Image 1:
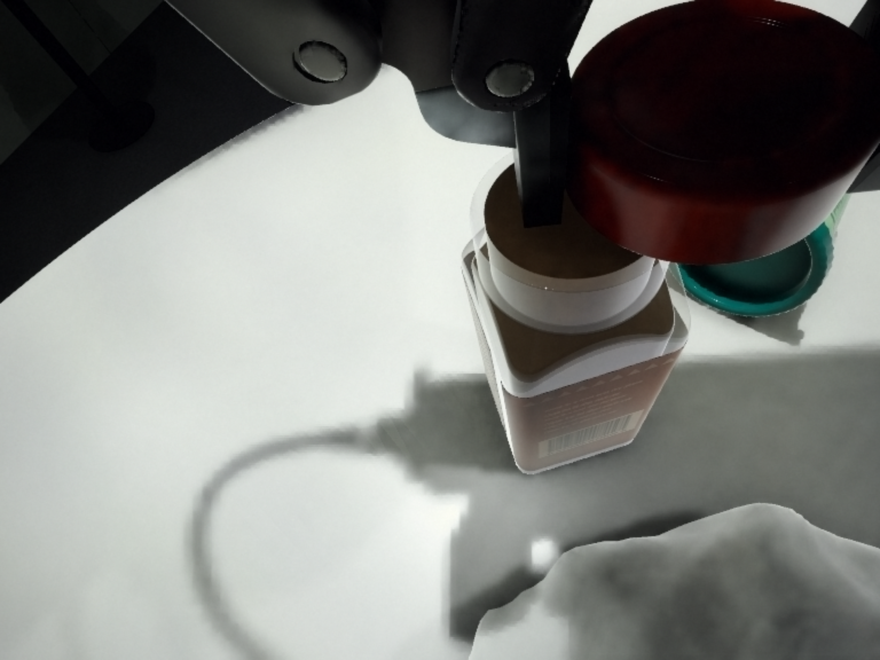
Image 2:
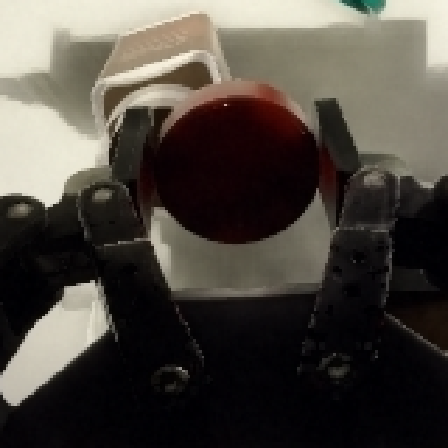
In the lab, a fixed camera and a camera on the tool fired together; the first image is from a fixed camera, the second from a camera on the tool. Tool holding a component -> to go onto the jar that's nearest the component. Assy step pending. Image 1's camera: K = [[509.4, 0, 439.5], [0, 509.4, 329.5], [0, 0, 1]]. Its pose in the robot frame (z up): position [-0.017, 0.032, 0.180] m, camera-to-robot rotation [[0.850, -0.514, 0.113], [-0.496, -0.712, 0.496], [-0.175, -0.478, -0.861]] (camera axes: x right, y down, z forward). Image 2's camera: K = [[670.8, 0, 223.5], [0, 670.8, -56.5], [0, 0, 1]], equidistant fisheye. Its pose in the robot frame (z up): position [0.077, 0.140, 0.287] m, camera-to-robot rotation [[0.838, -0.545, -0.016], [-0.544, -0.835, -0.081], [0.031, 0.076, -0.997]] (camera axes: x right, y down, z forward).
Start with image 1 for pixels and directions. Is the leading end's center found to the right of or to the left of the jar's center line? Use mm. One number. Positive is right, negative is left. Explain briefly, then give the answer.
Leading end at (694, 160), jar at (573, 204)
Gap along the axis ≈ 4.3 mm
Pushed straight on, it lands at (688, 178)
Its miss has a component of 107.8 px right
Scale that way ≈ 5.8 px/mm
Offset = 107.8 / 5.8 = 18.6 mm
=> 18.6
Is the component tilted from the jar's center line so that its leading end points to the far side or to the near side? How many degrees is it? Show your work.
If it were straight, the component would be seen about 47° from end-on
It's seen about 46° from end-on
Its back end leans 47 - 46 = 1° to the near side, so its leading end points to the far side
=> Far side, 1°
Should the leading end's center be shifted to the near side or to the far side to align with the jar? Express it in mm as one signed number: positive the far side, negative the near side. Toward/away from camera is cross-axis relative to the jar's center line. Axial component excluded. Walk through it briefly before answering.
Image 1: leading end at (694, 160), jar at (573, 204)
Image 2: leading end at (236, 153), jar at (164, 160)
Let g be the gap along the axis, d the offset away from image 1's camera, and s the offset to the right in image 1
s ≈ 18.6 mm
In image 1 it looks 7.7 mm out along the axis: 0.67 g + 0.74 d - 0.1 s = 7.7
In image 2 it looks -4.5 mm out along the axis: 0.39 g - 0.91 d + 0.11 s = -4.5
Solving: g = 4.3 mm, d = 9.0 mm
=> -9.0
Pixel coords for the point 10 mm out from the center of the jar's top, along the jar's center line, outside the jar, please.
(576, 163)
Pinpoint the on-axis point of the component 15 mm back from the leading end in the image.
(719, 83)
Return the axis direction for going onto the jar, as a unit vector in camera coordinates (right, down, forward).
[0.17, 0.48, 0.86]
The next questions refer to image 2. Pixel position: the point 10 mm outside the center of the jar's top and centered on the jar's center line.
(162, 173)
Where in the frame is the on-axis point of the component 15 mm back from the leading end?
(238, 175)
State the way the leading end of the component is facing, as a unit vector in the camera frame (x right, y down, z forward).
[-0.02, -0.10, 1.00]
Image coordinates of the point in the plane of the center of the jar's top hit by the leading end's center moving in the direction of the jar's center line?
(235, 147)
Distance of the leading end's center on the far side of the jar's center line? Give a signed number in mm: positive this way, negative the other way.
-4.1
